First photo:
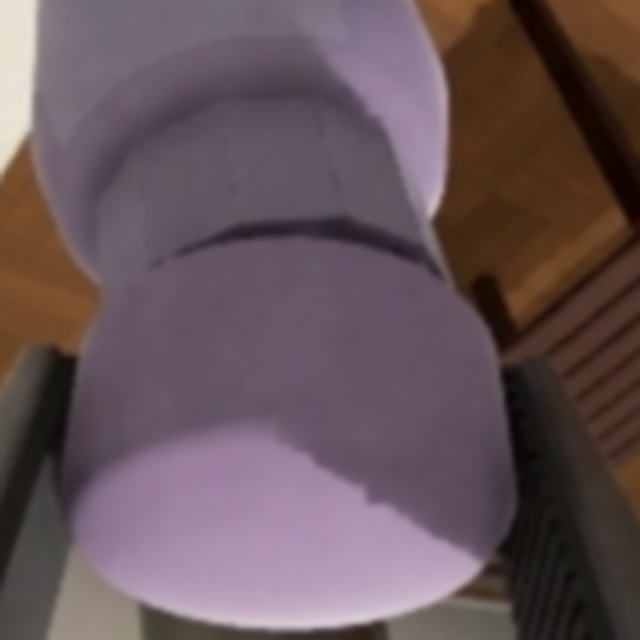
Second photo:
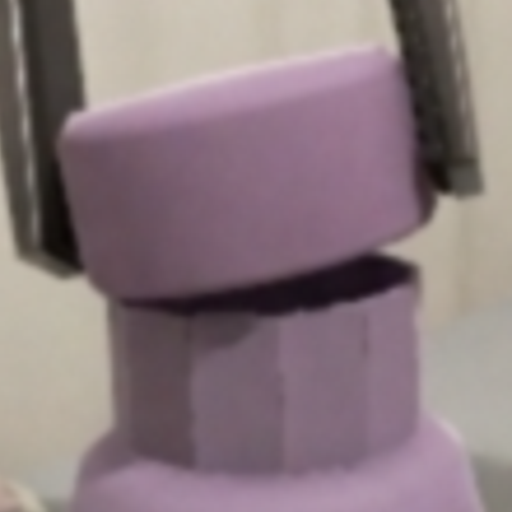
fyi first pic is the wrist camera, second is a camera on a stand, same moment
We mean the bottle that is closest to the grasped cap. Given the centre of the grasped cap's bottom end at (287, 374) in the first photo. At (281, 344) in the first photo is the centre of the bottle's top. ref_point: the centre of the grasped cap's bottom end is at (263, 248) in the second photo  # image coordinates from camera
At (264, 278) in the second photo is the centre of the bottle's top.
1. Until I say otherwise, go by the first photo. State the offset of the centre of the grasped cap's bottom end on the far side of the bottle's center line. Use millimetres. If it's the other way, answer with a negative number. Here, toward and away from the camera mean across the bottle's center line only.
0.3
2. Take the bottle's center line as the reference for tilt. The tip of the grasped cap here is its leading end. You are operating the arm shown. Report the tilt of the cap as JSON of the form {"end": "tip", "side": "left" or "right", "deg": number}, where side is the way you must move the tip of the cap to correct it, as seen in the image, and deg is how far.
{"end": "tip", "side": "left", "deg": 9.0}
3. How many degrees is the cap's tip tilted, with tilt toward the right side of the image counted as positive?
9.0°
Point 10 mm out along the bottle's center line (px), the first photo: (293, 403)
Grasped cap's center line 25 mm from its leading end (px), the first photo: (287, 541)
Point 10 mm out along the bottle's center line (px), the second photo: (261, 216)
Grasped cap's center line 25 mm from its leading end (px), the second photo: (229, 91)
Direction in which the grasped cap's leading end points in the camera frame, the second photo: [0.23, 0.97, -0.03]
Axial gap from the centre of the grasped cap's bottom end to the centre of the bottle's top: 5.0 mm
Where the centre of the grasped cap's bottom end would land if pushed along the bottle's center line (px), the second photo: (265, 279)
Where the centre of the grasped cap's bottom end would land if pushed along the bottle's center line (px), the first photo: (282, 345)
